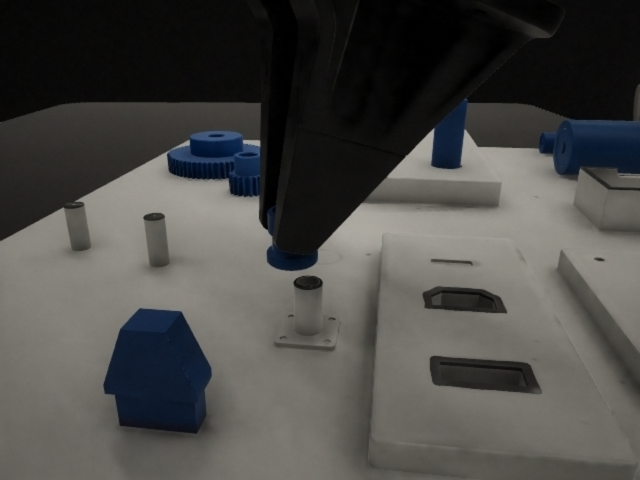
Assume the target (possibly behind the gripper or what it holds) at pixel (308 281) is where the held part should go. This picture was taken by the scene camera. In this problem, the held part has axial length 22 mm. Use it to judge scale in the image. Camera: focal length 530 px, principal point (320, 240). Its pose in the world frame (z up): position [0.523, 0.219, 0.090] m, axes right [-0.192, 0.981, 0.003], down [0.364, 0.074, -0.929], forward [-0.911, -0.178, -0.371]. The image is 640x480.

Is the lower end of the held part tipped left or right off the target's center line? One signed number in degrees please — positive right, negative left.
0
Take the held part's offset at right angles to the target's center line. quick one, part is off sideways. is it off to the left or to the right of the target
to the left
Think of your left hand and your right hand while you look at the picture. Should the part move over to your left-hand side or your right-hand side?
It should move over to the right-hand side.
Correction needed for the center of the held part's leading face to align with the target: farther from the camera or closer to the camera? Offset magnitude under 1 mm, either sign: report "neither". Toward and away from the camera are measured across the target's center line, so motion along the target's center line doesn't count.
closer
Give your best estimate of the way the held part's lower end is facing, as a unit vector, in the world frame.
[0.00, 0.00, -1.00]
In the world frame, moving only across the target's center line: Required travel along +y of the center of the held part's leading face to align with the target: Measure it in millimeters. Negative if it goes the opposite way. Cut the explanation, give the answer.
5
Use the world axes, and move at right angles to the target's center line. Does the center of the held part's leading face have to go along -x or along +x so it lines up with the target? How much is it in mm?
1 mm +x
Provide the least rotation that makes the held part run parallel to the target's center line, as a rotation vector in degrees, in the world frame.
[0, 0, 0]
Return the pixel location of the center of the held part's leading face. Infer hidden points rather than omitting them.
(292, 260)
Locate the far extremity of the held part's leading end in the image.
(292, 250)
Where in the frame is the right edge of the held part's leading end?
(317, 260)
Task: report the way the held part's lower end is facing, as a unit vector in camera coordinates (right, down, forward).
[-0.01, 0.93, 0.37]
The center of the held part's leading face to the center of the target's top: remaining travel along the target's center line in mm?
6 mm
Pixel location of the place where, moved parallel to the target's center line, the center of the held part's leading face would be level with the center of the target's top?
(292, 278)
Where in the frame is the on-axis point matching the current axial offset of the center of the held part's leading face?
(307, 263)
